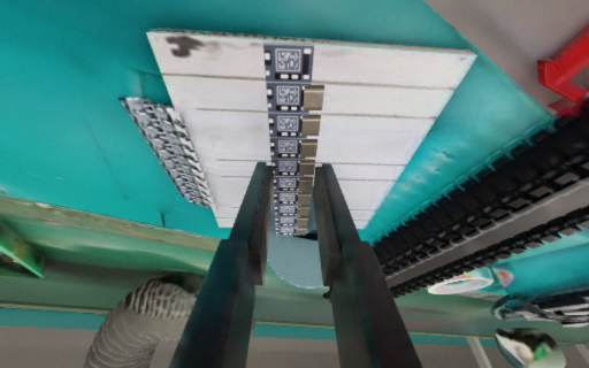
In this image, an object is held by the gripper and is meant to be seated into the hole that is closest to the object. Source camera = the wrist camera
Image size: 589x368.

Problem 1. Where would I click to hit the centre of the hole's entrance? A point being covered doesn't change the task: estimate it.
(310, 235)
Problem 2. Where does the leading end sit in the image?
(290, 234)
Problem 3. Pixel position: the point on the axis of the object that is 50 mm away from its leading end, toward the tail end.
(291, 182)
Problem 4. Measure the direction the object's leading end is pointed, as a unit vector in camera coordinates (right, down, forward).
[-0.01, 0.69, 0.73]
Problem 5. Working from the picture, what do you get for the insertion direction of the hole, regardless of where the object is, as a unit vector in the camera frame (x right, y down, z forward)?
[-0.11, 0.28, 0.95]
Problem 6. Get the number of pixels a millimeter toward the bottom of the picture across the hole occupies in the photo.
1.5
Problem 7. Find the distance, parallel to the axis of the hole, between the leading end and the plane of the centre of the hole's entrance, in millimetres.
Can't tell exactly from nearly end-on: about 0 to 14 mm. A look from the side would help.
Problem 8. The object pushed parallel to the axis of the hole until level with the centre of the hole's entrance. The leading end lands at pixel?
(290, 234)
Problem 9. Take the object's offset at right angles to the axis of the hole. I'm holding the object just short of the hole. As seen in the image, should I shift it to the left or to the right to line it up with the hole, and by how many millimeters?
To the right, 13.1 mm
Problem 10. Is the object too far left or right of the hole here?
left
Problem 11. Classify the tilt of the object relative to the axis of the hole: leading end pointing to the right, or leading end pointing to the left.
right
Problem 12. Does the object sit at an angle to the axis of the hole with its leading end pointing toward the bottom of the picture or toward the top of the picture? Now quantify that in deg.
down, 27 degrees
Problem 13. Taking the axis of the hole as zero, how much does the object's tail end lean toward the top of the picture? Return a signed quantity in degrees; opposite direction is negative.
27
